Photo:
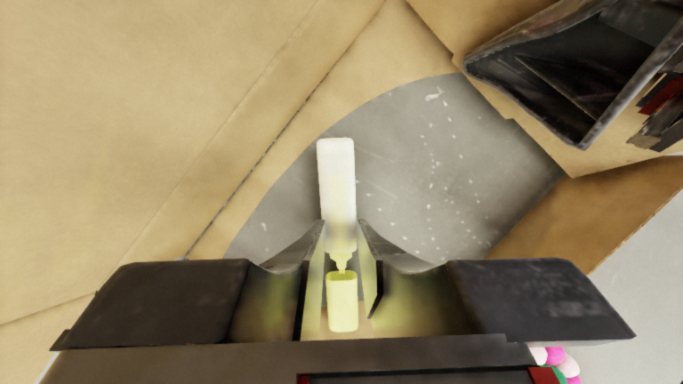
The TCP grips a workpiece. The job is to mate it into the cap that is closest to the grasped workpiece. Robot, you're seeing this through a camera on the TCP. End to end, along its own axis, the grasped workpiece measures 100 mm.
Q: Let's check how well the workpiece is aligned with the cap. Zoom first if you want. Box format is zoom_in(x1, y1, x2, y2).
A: zoom_in(300, 200, 400, 300)
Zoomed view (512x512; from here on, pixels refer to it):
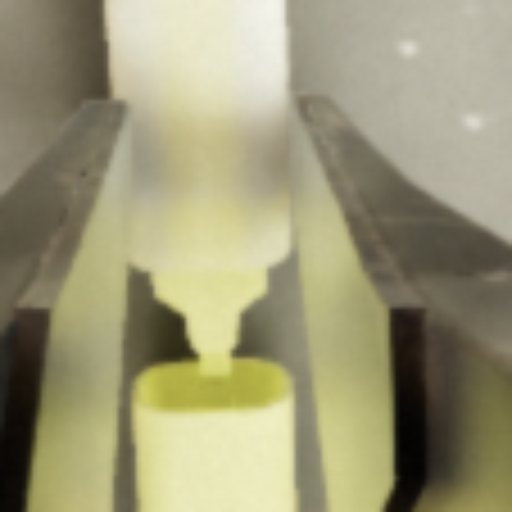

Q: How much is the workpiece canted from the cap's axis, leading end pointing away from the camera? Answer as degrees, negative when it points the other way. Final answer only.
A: 13

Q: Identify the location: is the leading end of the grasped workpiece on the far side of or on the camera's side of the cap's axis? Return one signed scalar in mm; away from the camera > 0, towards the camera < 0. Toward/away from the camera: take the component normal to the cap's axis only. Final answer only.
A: 0.1

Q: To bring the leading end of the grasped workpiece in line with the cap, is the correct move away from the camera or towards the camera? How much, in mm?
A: Towards, 0.1 mm
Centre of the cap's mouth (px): (212, 385)
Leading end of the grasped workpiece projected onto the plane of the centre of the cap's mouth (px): (215, 384)

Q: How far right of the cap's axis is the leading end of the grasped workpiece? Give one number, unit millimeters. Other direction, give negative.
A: 0.5

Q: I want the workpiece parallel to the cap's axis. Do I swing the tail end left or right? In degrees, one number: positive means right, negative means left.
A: 0
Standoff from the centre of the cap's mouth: 2.0 mm
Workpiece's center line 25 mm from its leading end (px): (207, 227)
